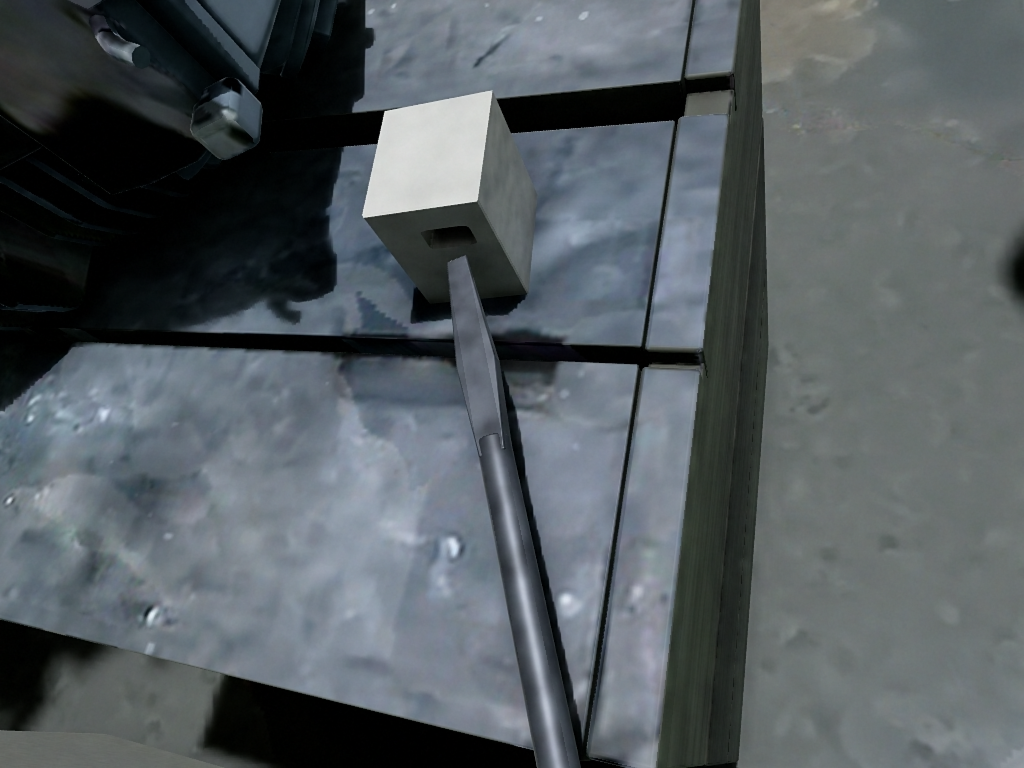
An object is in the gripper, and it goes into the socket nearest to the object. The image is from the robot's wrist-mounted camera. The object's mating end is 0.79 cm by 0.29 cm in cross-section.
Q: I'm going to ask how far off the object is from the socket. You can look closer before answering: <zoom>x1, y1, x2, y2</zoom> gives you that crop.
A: <zoom>360, 180, 540, 360</zoom>
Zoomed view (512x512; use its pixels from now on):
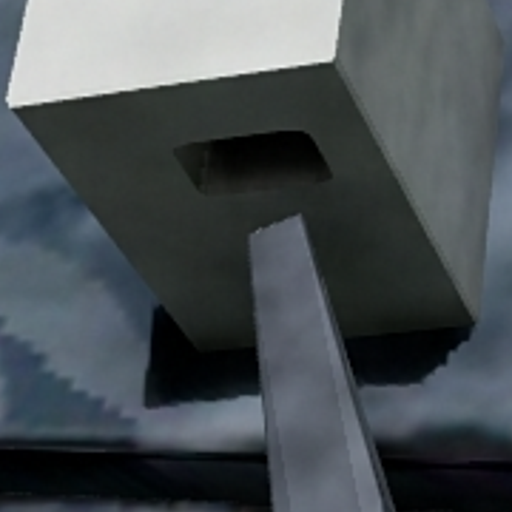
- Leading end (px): (275, 225)
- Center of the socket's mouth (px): (253, 163)
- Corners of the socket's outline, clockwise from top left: (167, 146), (306, 127), (337, 181), (202, 198)
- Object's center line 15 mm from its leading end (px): (304, 370)
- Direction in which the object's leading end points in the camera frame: [-0.19, -0.84, 0.50]
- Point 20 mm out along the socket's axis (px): (221, 372)
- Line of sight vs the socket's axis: 54°
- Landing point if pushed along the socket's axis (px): (281, 184)
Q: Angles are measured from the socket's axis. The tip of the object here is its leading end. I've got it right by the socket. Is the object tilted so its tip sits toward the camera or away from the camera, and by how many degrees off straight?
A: Tip away from the camera, 8°
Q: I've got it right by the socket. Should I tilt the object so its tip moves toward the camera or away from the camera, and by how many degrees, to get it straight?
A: Tip toward the camera, 8°
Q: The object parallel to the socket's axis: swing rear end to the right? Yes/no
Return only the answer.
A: No
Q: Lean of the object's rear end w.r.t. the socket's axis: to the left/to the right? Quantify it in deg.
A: Right, 15°
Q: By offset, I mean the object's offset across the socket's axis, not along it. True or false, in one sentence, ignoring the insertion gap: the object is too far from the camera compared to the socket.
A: True, it is too far from the camera.
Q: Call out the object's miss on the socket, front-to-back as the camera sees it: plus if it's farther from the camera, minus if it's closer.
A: +2.2 mm
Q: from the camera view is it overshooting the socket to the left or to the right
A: to the right
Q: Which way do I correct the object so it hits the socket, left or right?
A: left
